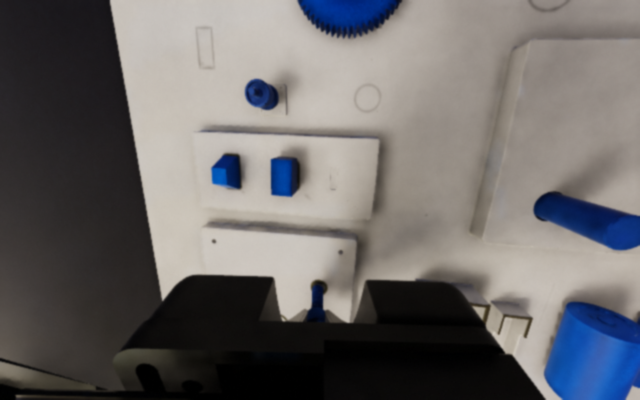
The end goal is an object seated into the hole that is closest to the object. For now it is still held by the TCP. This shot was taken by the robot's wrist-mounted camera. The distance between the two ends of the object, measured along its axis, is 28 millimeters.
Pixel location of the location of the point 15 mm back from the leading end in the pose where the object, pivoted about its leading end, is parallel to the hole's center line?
[314, 303]

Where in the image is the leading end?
[317, 288]

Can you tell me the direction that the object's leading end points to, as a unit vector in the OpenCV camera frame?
[0.03, -0.43, 0.90]

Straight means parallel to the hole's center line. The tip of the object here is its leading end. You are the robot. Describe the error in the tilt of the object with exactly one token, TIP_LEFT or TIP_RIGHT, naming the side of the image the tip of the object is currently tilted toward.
TIP_LEFT

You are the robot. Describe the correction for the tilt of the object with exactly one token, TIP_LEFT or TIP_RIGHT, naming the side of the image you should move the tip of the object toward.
TIP_RIGHT

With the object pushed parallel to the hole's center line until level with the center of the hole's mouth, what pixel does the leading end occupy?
[318, 287]

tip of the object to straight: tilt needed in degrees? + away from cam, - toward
+9°

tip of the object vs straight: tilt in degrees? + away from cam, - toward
-9°

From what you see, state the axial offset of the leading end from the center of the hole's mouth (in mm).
1.6

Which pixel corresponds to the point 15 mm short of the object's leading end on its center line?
[316, 306]
